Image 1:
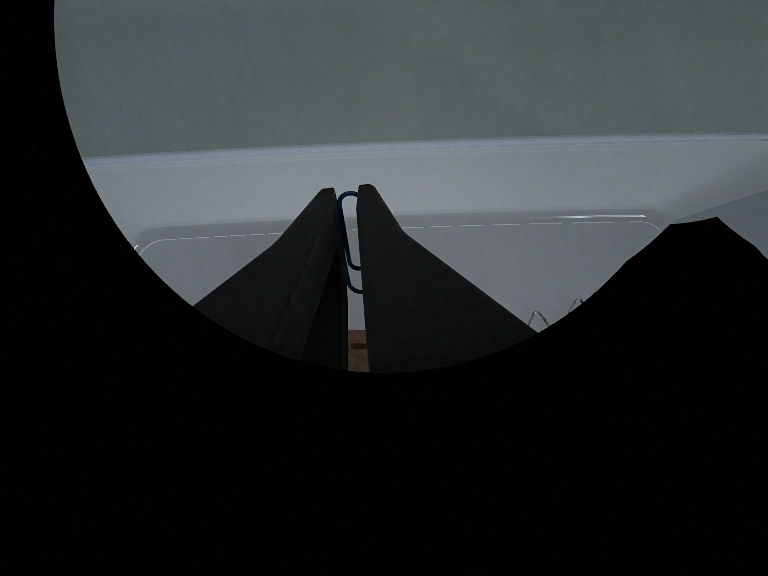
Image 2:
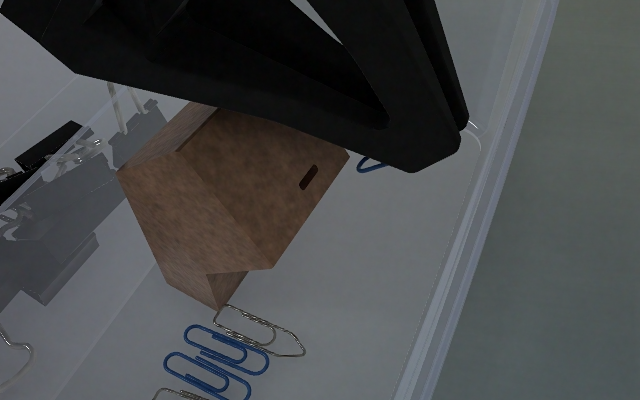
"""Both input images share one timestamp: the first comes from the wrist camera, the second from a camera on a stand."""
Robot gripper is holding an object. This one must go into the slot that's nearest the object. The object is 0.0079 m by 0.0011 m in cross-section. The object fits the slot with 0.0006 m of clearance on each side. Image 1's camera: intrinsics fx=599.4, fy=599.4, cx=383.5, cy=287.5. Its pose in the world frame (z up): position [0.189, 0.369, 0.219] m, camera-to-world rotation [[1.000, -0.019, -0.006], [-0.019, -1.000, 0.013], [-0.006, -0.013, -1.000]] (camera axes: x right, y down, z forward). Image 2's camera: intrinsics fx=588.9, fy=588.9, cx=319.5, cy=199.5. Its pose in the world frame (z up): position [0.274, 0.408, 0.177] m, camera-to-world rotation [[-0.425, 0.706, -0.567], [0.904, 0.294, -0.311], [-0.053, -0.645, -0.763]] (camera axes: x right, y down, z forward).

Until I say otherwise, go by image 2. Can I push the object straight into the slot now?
Not yet. Swing the object's rear end 3.9 degrees down in the image and 3.8 degrees toward the camera, pivoting on its leading end. Shift the object 0.6 mm toward the camera. Then guide it straight in.
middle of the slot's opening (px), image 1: [368, 346]
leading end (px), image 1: [363, 293]
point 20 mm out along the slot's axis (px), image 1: [365, 283]
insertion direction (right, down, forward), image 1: [0.02, 0.82, 0.57]
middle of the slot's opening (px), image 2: [308, 177]
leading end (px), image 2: [357, 165]
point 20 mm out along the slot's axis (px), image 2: [366, 163]
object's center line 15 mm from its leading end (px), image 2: [408, 149]
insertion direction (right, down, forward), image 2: [-0.71, 0.13, 0.69]
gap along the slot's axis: 16.6 mm
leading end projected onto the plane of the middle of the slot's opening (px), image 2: [310, 176]
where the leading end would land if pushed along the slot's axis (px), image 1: [366, 345]
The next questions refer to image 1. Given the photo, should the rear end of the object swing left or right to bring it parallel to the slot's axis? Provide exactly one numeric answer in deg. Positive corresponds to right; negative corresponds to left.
5.4
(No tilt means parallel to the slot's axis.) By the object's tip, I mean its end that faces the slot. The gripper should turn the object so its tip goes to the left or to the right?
So the tip goes to the left.
